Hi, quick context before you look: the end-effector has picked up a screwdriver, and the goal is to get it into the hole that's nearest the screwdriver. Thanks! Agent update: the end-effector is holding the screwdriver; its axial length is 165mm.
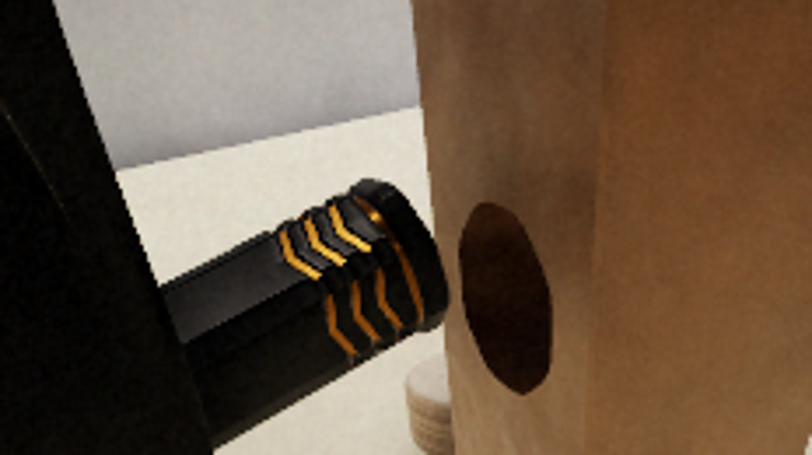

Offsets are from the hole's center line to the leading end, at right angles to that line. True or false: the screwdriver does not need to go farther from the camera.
True
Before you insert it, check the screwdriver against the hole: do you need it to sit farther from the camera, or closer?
Closer
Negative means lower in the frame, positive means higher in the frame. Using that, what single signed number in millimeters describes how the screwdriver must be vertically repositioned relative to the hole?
-8.8 mm
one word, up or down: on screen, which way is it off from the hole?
up
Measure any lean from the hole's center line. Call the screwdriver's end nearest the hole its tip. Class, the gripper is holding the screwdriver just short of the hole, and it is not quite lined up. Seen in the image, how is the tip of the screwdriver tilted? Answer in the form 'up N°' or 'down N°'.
up 13°
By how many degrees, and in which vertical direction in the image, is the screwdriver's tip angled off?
13° up
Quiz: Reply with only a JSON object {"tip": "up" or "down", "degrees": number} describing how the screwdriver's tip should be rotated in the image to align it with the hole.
{"tip": "down", "degrees": 13}
